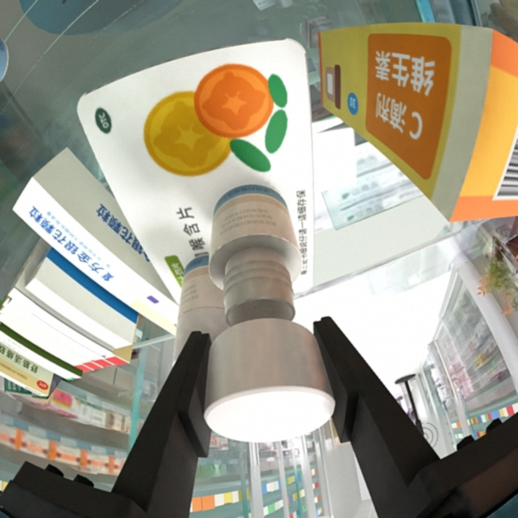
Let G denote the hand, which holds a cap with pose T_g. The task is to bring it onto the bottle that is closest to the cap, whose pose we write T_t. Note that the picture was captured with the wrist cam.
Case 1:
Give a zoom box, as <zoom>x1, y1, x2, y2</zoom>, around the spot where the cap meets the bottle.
<zoom>170, 220, 360, 410</zoom>
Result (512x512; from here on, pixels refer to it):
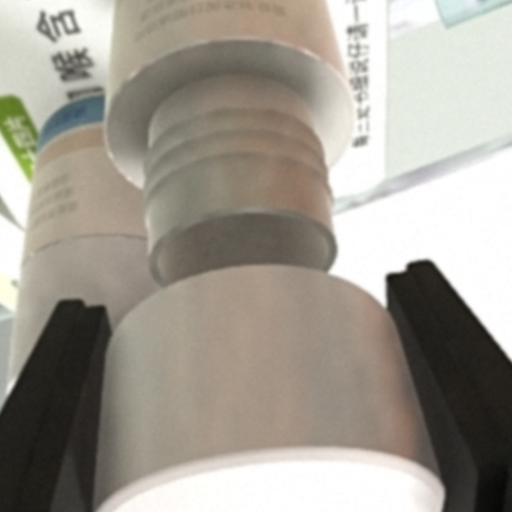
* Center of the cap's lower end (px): (253, 369)

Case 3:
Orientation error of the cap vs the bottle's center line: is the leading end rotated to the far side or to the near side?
Far side

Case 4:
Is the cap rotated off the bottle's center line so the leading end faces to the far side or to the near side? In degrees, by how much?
Far side, 16 deg
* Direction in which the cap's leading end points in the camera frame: [-0.06, -0.50, 0.87]
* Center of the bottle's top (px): (243, 262)

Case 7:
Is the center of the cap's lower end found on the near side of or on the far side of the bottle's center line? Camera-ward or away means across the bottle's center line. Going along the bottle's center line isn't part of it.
Far side

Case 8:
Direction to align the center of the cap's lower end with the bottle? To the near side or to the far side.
Near side
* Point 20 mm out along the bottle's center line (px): (257, 399)
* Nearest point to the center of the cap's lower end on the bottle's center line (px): (251, 345)
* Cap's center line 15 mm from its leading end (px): (263, 461)
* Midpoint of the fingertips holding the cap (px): (253, 354)
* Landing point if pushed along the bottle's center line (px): (246, 291)
